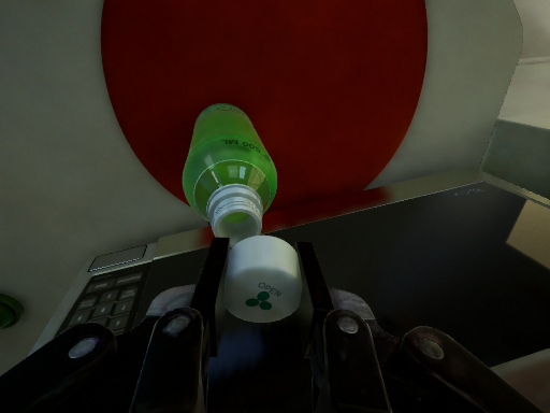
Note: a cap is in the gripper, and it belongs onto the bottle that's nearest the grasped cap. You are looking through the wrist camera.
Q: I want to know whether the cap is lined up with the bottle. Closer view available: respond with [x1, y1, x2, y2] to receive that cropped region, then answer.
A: [140, 140, 330, 330]
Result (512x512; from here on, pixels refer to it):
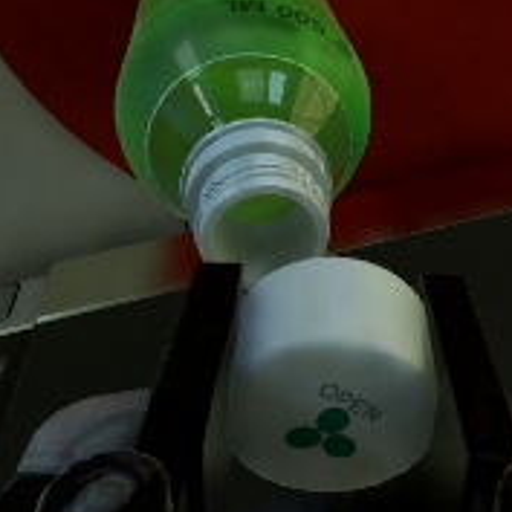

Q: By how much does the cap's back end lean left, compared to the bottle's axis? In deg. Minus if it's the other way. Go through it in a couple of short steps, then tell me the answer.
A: Leading end at x=331, y=332
10 mm back along its center line: x=330, y=381
If it were straight, that would be at x=343, y=381
The difference has a component of 12.2 px left
At about 7.17 px/mm, that's 12.2 / 7.17 = 1.7 mm
Its back end leans asin(1.7 / 10) = 10° that way, so its leading end points right
=> 10

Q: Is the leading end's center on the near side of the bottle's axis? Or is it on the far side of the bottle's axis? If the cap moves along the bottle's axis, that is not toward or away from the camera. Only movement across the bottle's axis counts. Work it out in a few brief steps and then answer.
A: Leading end at x=331, y=332, bottle at x=265, y=240
Gap along the axis ≈ 31.8 mm
Pushed straight on, it lands at x=304, y=218
Its miss has a component of 14.1 px to the near side
Scale that way ≈ 4.28 px/mm
Offset = 14.1 / 4.28 = 3.3 mm
=> near side

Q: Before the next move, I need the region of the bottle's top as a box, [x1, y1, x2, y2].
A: [200, 186, 328, 291]

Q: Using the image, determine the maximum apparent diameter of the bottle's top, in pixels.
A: 131 px

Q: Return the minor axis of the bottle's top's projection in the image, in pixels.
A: 104 px
